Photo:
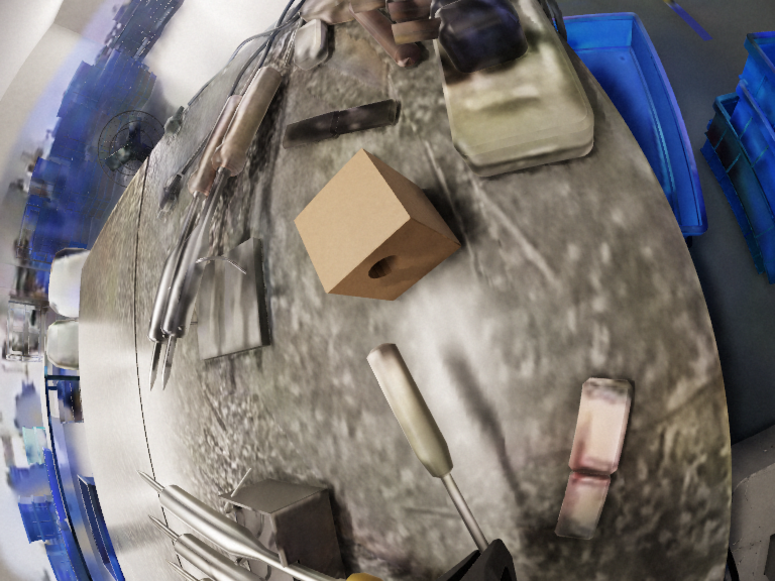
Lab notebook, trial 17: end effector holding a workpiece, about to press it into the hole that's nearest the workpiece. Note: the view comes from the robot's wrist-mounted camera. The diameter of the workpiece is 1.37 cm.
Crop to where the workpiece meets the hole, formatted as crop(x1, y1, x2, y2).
crop(220, 250, 460, 490)
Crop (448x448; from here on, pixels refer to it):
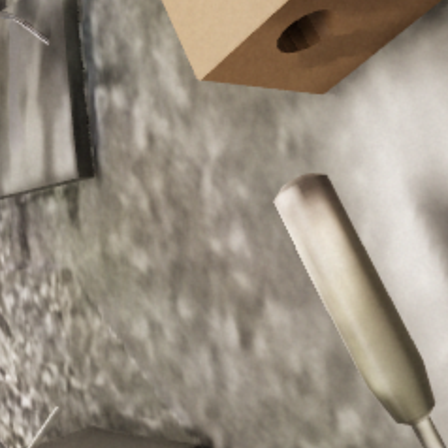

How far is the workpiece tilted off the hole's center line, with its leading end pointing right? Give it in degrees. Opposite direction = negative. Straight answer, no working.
+1.1

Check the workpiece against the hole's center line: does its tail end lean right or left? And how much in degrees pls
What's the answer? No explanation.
1.1° left

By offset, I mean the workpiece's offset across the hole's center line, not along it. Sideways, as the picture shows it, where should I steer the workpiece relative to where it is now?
Further right

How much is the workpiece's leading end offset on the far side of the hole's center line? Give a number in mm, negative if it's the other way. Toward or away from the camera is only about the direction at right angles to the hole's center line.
+7

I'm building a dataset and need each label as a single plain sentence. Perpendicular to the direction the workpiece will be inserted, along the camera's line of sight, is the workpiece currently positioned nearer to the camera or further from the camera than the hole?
It is positioned further from the camera.

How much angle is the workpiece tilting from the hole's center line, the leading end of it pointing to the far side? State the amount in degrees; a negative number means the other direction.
-3.5

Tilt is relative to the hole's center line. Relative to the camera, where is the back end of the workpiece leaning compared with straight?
Away from the camera
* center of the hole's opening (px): (308,31)
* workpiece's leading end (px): (297,181)
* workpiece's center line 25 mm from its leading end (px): (345,277)
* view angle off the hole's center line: 64.1°
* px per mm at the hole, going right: 4.2
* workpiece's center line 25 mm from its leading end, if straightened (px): (346,276)
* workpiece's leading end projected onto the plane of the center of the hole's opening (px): (245,78)
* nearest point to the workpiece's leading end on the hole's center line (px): (367,135)
